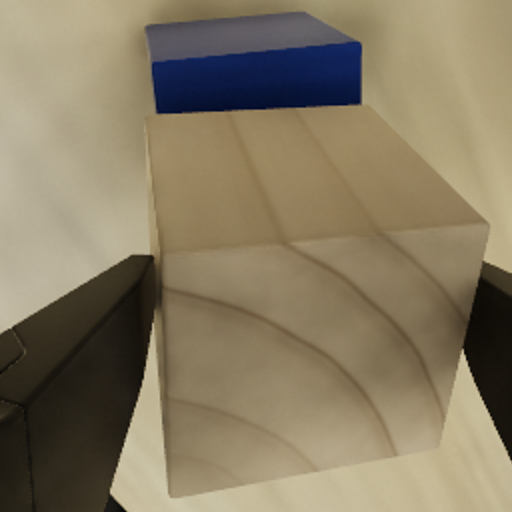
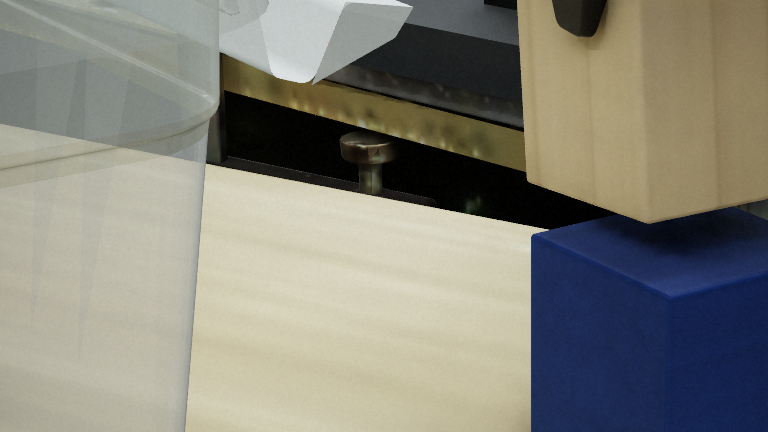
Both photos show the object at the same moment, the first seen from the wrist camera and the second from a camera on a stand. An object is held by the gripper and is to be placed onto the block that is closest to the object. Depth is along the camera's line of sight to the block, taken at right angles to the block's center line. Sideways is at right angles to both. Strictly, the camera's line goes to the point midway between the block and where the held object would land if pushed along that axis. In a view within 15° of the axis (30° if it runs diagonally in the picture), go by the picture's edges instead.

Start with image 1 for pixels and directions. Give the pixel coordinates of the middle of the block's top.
[265, 152]
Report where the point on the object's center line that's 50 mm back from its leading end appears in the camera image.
[322, 367]
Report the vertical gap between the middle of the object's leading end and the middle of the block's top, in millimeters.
10 mm
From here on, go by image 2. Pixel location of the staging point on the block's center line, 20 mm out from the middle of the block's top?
[689, 157]
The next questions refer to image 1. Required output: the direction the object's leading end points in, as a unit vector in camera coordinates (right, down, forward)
[-0.22, -0.40, 0.89]
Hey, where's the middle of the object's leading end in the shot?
[257, 206]
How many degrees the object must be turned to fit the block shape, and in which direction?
4° counterclockwise
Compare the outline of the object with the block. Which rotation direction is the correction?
Counterclockwise
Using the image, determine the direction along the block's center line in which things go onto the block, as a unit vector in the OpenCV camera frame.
[-0.21, -0.32, 0.92]
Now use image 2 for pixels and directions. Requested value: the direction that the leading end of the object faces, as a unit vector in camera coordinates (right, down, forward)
[0.07, 0.97, 0.25]
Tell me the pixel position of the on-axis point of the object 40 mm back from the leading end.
[672, 11]
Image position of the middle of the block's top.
[687, 241]
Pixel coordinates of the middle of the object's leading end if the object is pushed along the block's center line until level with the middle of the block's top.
[678, 227]
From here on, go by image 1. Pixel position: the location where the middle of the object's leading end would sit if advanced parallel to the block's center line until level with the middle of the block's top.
[249, 188]
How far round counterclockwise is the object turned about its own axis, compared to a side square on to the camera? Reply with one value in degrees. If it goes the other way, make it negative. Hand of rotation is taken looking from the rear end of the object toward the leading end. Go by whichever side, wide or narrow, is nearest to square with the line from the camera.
-21
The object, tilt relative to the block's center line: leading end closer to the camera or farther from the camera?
Closer
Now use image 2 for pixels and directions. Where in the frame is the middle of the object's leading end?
[679, 183]
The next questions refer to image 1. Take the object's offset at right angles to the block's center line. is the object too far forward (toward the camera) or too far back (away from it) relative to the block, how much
too far back, 7 mm
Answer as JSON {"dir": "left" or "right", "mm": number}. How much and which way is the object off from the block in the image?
{"dir": "left", "mm": 8}
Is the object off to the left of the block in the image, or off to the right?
It's off to the left.
